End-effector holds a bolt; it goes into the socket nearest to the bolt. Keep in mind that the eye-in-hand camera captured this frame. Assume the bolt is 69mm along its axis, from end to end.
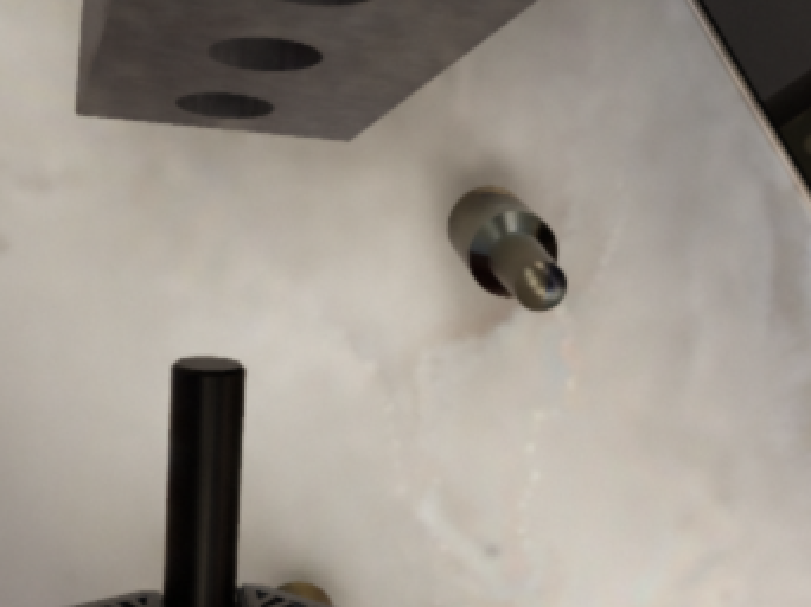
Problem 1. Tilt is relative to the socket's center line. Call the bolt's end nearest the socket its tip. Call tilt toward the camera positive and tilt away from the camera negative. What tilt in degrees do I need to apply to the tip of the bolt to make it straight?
-14.5°
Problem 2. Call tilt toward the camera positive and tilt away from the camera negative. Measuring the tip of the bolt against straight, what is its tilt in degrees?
+14.5°
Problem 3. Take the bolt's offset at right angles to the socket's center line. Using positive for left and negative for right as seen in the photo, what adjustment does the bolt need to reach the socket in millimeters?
-4.2 mm
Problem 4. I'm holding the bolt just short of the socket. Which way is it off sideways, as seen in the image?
Left.
